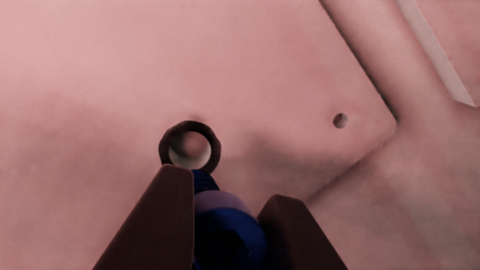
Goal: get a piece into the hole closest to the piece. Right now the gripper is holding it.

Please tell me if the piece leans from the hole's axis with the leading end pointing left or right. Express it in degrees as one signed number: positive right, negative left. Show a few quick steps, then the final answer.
Leading end at [193, 190]
20 mm back along its center line: [211, 232]
If it were straight, that would be at [199, 241]
The difference has a component of 12.6 px right
At about 7.17 px/mm, that's 12.6 / 7.17 = 1.8 mm
Its tail end leans asin(1.8 / 20) = 5° that way, so its leading end points left
Answer: -5
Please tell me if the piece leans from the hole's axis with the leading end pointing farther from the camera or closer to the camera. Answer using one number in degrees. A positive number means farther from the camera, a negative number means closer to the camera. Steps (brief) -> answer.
Leading end at [193, 190]
20 mm back along its center line: [211, 232]
If it were straight, that would be at [199, 241]
The difference has a component of 7.3 px closer to the camera
At about 6.51 px/mm, that's 7.3 / 6.51 = 1.1 mm
Its tail end leans asin(1.1 / 20) = 3° that way, so its leading end points farther from the camera
Answer: 3
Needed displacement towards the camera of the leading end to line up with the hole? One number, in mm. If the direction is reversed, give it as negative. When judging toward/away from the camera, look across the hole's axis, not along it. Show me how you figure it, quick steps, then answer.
Leading end at [193, 190], hole at [190, 151]
Gap along the axis ≈ 15.5 mm
Pushed straight in, it lands at [190, 163]
Its miss has a component of 11.5 px farther from the camera
Scale that way ≈ 4.57 px/mm
Offset = 11.5 / 4.57 = 2.5 mm
Answer: 2.5
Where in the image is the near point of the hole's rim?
[187, 131]
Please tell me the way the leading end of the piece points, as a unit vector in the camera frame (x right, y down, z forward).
[-0.21, -0.19, 0.96]
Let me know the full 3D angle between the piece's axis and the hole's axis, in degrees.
6°
